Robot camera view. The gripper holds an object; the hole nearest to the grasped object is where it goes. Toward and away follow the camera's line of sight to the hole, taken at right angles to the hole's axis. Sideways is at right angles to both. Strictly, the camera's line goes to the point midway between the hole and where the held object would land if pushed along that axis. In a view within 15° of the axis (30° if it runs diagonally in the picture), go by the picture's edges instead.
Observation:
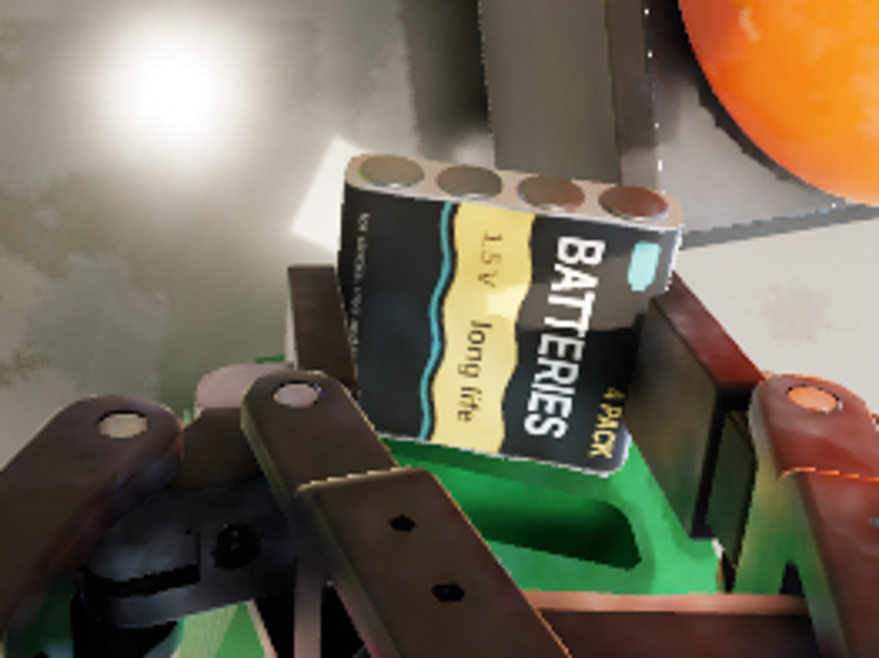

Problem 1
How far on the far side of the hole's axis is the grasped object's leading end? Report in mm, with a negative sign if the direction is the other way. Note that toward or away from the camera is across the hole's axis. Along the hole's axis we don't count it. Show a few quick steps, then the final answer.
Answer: Leading end at (471, 432), hole at (495, 508)
Gap along the axis ≈ 7.3 mm
Pushed straight in, it lands at (454, 463)
Its miss has a component of 16.3 px farther from the camera
Scale that way ≈ 4.23 px/mm
Offset = 16.3 / 4.23 = 3.9 mm
=> 3.9
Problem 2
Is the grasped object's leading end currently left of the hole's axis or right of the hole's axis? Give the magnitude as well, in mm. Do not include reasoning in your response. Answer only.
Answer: 8.8 mm left
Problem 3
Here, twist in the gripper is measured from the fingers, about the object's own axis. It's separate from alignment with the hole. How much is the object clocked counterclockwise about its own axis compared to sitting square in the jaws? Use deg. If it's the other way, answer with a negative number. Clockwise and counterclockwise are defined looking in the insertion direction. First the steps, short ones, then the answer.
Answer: Across its leading end, its midline runs from (328, 407) to (622, 458)
Square in the fingers, that would run from (326, 429) to (617, 435)
So it's rolled about 14° clockwise
=> -14
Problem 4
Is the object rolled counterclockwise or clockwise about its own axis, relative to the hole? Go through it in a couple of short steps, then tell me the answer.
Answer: Across its leading end, its midline runs from (328, 407) to (622, 458)
Matched to the hole, that would run from (326, 429) to (617, 435)
So it's rolled about 14° clockwise
=> clockwise
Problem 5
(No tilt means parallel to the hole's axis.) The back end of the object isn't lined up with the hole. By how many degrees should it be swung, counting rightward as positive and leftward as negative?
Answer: +16°
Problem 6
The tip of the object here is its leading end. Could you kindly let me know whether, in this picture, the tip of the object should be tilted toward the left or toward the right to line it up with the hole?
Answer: The tip should be tilted toward the left.
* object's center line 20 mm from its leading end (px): (488, 325)
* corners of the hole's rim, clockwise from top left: (347, 444), (625, 505), (646, 573), (351, 511)
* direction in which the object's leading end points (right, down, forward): [-0.03, 0.86, 0.51]
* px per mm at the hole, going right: 6.8
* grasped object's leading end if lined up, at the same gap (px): (514, 477)
